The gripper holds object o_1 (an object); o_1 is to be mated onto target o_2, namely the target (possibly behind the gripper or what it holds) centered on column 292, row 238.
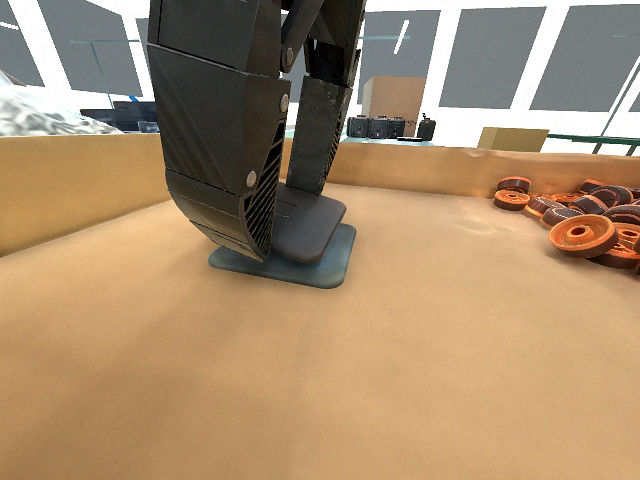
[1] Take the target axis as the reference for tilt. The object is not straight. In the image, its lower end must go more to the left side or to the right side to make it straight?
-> right

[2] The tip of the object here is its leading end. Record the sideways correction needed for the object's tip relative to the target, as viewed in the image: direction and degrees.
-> Right, 7.7°

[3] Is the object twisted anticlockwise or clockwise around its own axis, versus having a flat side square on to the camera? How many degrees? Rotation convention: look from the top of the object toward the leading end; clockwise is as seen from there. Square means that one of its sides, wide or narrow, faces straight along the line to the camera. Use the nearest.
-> clockwise, 23.0°

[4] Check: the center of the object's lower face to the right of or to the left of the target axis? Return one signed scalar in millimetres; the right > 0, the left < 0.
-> -7

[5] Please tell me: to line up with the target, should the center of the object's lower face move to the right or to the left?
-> right

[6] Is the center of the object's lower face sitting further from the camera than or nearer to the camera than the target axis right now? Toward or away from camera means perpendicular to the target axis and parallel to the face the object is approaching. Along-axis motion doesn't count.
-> further

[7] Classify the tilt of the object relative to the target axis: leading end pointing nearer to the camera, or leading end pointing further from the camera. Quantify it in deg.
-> further, 9.0°
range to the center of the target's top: 14.4 cm
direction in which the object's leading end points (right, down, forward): [-0.19, 0.80, 0.57]
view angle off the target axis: 62.6°
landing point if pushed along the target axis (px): [280, 232]
